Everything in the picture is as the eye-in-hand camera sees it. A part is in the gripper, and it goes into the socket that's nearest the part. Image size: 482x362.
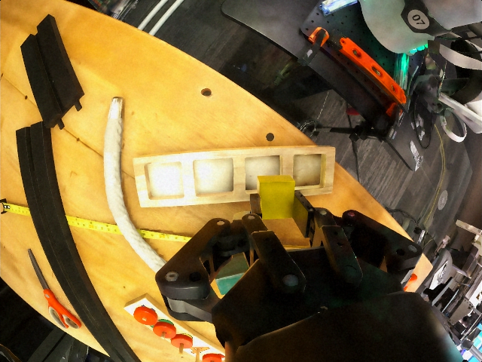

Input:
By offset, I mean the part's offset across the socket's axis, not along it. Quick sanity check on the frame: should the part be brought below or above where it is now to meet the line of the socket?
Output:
Above

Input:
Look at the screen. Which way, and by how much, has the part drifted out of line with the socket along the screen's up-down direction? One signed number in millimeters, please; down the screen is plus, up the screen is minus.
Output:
+8.1 mm

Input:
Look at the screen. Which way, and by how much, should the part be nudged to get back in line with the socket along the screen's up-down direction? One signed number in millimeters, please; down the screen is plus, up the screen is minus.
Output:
-8.1 mm
